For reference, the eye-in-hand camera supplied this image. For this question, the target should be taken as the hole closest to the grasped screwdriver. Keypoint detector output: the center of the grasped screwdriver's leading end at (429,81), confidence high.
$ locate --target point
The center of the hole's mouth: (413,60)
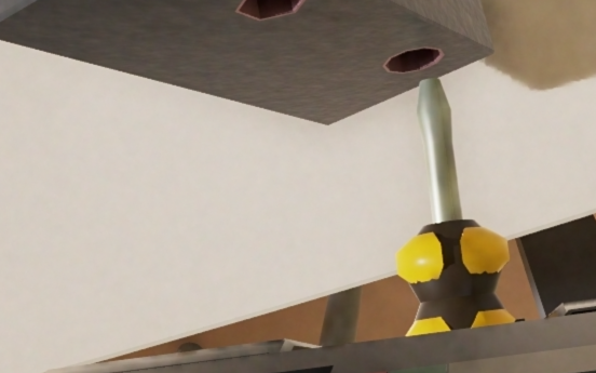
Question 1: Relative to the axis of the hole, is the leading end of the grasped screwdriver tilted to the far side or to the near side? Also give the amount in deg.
Near side, 5.4°
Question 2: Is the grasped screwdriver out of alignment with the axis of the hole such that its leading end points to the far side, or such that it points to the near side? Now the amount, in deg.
Near side, 5.4°
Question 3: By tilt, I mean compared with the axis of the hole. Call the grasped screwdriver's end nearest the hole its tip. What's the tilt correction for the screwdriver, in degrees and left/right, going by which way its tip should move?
6.1° left
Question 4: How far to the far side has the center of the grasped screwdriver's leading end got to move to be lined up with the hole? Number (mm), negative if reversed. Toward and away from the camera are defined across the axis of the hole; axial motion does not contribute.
-0.3
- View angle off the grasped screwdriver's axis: 75.6°
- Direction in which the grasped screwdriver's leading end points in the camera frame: [-0.13, -0.97, 0.22]
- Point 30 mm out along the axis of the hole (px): (459,247)
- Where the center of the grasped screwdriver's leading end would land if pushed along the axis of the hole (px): (424,58)
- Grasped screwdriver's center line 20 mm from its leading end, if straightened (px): (460,204)
